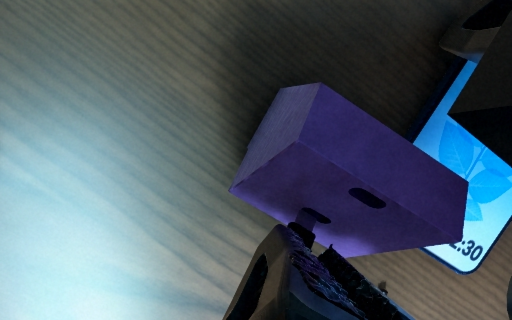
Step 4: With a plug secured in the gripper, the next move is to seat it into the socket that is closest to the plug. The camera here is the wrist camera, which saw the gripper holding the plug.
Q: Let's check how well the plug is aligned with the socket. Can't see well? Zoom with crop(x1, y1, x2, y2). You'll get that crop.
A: crop(270, 150, 370, 250)
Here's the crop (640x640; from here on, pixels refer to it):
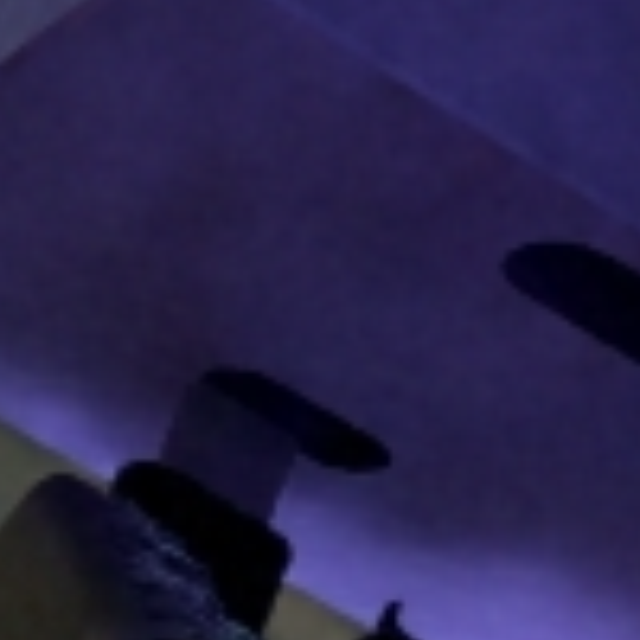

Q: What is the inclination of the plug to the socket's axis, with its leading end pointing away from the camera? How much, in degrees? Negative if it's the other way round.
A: 0

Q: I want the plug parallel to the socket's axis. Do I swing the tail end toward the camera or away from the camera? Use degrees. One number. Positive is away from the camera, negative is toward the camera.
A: 0

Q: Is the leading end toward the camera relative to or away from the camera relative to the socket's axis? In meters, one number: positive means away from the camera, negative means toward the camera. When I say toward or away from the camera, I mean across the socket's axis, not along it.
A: +0.0003

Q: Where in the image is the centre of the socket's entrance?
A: (294, 421)

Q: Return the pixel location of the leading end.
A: (243, 413)

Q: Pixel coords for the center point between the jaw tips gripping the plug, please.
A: (165, 639)

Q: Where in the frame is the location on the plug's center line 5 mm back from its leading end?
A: (216, 484)

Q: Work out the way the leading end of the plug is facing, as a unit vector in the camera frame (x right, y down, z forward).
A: [0.40, -0.79, 0.46]

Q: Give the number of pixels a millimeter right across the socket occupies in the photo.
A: 16.5

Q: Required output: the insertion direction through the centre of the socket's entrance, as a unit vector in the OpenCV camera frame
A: [0.37, -0.81, 0.46]

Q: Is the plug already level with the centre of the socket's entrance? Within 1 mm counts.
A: yes

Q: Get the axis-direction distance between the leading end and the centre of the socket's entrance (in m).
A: 0.0006 m

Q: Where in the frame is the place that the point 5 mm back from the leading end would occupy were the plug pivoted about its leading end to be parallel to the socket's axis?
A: (218, 485)

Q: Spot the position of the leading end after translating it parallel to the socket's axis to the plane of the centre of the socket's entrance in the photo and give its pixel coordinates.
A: (246, 405)
